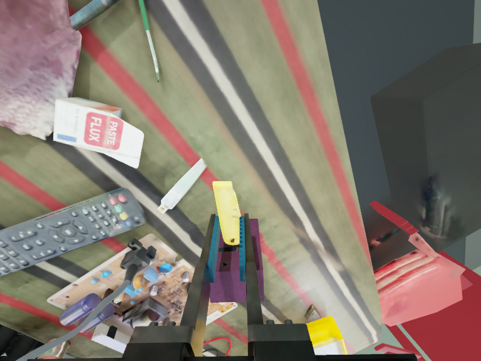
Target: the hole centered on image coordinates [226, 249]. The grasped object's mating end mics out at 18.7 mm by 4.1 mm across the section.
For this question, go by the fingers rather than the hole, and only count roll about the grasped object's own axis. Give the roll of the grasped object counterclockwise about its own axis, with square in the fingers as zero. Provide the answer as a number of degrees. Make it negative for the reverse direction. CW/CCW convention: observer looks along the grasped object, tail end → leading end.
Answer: 1.0

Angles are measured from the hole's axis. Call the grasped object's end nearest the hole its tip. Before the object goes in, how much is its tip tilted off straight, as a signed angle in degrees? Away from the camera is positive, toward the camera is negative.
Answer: +19.6°

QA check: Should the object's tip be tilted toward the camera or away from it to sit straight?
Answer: The tip should be tilted 19.6° toward the camera.

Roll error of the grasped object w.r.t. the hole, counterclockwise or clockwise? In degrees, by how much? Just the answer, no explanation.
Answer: 1.0° counterclockwise

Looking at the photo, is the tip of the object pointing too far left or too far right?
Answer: It's pointing too far right.

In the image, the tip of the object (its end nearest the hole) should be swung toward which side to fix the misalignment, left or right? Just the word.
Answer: left
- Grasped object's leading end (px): (233, 243)
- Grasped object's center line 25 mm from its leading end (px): (231, 230)
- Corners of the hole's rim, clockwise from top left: (216, 247), (236, 246), (236, 251), (215, 252)
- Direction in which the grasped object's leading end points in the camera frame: [0.06, 0.69, 0.72]
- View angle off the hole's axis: 45.3°
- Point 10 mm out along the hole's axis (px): (224, 241)
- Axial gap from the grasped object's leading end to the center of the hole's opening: 6 mm
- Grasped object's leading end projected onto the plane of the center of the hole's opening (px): (234, 248)
